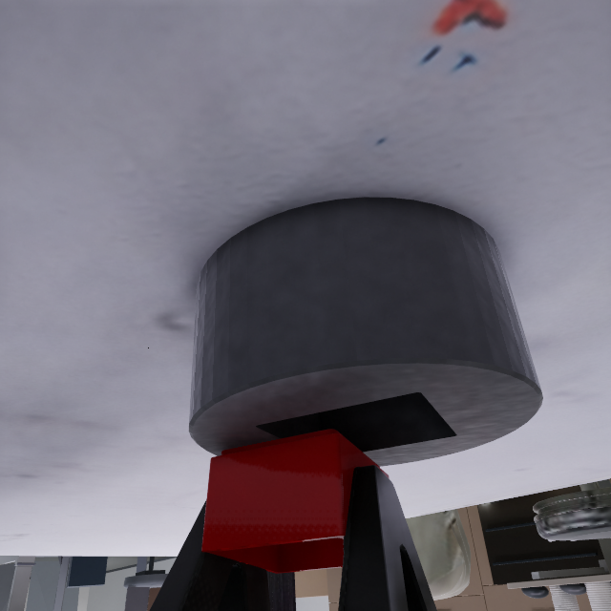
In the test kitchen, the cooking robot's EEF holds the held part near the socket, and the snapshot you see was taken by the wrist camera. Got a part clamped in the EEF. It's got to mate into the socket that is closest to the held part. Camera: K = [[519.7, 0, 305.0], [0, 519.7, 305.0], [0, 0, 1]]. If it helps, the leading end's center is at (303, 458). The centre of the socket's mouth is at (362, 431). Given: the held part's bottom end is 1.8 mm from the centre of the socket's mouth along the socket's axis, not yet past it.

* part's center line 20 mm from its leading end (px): (304, 551)
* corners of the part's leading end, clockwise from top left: (218, 449), (334, 426), (381, 466), (280, 482)
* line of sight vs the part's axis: 70.8°
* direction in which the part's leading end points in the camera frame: [-0.01, -0.81, 0.58]
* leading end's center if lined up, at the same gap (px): (363, 439)
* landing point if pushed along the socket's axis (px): (303, 450)
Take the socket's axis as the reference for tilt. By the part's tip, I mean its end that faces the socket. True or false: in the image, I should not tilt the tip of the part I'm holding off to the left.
False
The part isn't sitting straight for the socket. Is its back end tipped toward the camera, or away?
Toward
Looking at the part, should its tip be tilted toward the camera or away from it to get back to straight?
toward
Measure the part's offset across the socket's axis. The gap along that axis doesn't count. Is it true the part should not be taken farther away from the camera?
Yes
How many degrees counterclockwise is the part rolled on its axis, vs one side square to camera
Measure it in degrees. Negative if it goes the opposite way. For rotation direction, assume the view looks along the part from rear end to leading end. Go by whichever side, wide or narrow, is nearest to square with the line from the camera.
+26.6
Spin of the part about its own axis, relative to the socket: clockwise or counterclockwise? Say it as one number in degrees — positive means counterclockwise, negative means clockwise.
+1.0
